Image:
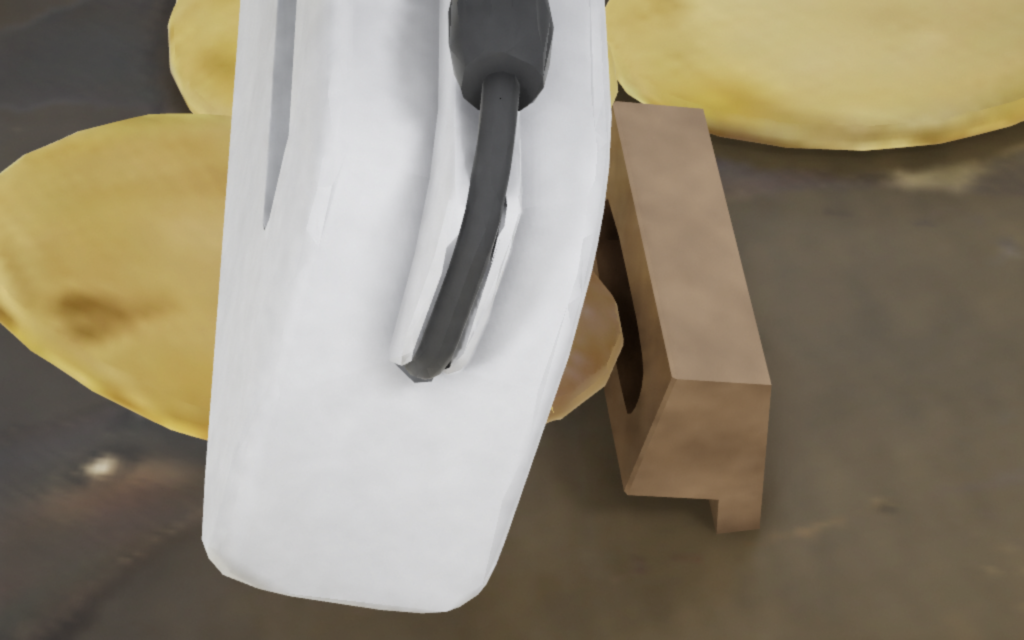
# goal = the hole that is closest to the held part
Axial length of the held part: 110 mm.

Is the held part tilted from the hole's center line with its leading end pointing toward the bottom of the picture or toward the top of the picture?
down
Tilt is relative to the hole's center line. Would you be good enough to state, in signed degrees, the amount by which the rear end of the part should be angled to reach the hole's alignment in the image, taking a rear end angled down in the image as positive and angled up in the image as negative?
+4°
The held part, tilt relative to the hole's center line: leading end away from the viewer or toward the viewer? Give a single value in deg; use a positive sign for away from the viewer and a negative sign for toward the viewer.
4
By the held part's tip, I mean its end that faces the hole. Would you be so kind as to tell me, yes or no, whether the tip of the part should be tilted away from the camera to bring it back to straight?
No
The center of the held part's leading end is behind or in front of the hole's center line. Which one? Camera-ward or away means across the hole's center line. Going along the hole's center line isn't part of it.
in front
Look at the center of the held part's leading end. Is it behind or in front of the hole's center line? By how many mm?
5 mm in front
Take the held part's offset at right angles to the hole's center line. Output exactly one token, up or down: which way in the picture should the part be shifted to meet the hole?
up
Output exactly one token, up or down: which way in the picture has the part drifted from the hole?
down
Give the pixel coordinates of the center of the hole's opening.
(618, 301)
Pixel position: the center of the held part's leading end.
(618, 329)
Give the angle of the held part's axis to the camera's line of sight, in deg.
68
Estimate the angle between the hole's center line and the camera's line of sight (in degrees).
73
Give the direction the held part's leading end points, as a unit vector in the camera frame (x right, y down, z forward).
[0.93, 0.14, 0.33]
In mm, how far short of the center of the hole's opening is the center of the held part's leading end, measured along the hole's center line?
1 mm
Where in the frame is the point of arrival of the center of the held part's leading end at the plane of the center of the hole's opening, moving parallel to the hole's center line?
(625, 330)
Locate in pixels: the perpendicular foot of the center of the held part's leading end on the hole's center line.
(610, 301)
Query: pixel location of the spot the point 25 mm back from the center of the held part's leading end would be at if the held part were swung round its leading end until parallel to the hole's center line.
(473, 320)
